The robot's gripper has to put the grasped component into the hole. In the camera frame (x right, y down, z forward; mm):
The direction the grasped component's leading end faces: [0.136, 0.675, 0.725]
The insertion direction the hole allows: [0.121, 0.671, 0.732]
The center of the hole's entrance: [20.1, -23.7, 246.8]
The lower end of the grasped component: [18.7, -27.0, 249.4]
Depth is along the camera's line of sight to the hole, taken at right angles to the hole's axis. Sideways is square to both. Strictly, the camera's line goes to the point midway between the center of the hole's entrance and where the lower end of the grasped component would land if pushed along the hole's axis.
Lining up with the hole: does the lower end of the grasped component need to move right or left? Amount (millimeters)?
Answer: 1.3 mm right
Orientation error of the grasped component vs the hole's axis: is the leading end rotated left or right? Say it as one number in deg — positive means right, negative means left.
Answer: 1
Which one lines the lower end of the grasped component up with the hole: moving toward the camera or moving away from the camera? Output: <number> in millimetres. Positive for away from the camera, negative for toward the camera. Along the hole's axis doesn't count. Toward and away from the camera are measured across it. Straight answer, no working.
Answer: -4.2
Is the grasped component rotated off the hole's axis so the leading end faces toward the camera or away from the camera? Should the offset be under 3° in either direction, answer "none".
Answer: none
